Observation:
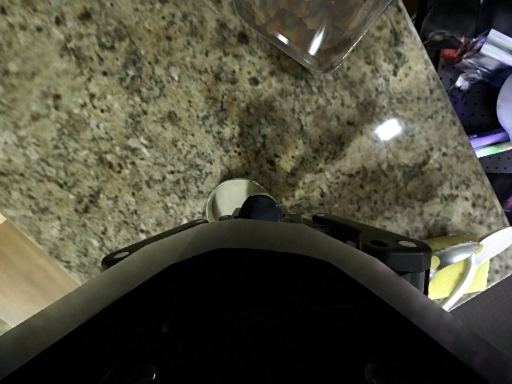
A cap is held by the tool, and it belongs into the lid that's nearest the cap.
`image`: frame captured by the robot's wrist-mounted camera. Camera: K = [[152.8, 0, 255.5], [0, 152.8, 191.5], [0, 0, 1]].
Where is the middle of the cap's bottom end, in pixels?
[260, 211]
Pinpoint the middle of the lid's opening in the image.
[239, 211]
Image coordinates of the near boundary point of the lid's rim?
[241, 179]
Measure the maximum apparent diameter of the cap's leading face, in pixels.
37 px
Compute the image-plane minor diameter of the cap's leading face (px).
36 px
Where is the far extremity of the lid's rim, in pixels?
[238, 241]
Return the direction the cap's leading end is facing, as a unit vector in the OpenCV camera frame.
[0.05, -0.14, 0.99]
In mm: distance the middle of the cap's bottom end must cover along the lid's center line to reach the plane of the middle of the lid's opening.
Can't tell exactly at this size: about 0 to 17 mm. A closer look would settle it.
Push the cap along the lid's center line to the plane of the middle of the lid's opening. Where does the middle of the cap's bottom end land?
[260, 210]
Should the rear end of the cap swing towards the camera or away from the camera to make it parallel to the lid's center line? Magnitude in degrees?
away, 1°
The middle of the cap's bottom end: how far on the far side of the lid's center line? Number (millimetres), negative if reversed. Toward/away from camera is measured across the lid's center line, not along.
-2.9
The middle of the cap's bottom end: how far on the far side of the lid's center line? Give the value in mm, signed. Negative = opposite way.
-2.9
